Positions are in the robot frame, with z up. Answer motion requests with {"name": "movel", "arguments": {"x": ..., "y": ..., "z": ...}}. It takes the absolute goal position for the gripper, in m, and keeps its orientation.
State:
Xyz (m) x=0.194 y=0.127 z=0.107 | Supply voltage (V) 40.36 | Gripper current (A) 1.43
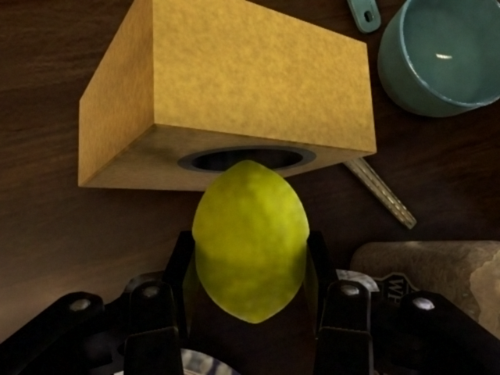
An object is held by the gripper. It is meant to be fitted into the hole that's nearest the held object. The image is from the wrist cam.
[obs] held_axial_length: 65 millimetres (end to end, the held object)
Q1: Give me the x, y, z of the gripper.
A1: x=0.194 y=0.127 z=0.107
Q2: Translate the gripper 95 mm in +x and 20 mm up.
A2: {"name": "movel", "arguments": {"x": 0.289, "y": 0.127, "z": 0.127}}
